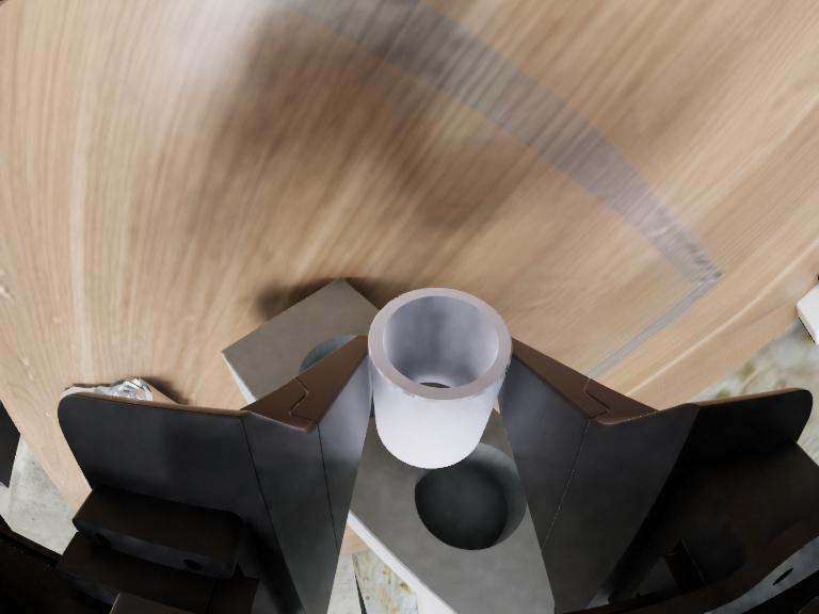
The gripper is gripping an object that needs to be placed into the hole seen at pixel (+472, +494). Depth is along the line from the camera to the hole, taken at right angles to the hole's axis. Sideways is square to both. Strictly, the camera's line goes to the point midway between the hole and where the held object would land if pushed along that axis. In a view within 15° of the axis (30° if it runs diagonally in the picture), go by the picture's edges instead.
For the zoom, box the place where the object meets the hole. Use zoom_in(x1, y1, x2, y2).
zoom_in(200, 240, 530, 570)
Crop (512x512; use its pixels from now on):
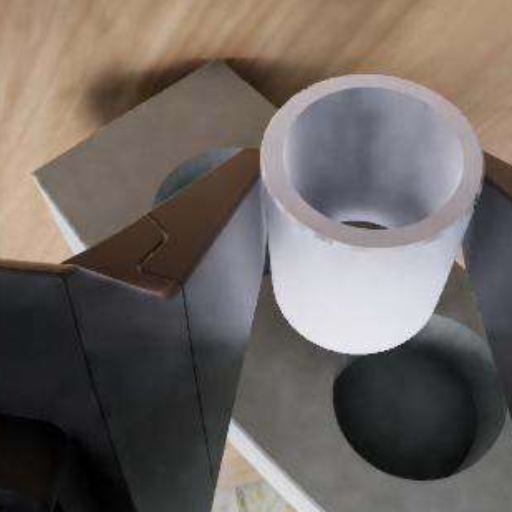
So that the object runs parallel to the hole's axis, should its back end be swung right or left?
Right
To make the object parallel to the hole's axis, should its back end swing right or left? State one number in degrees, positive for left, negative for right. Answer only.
-3.4
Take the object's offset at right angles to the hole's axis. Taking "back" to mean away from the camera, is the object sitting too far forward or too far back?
too far back
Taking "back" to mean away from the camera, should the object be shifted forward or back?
forward
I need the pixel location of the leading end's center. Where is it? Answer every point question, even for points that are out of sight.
x=356, y=276
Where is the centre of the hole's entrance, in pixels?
x=422, y=393
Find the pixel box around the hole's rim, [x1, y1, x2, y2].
[332, 312, 508, 480]
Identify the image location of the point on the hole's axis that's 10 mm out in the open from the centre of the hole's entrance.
x=432, y=381
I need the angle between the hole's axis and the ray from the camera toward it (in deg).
18.9
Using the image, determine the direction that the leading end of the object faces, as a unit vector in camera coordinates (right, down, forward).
[-0.02, 0.67, 0.74]
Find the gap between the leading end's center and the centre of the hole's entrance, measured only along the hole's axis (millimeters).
19
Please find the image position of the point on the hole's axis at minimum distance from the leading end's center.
x=443, y=369
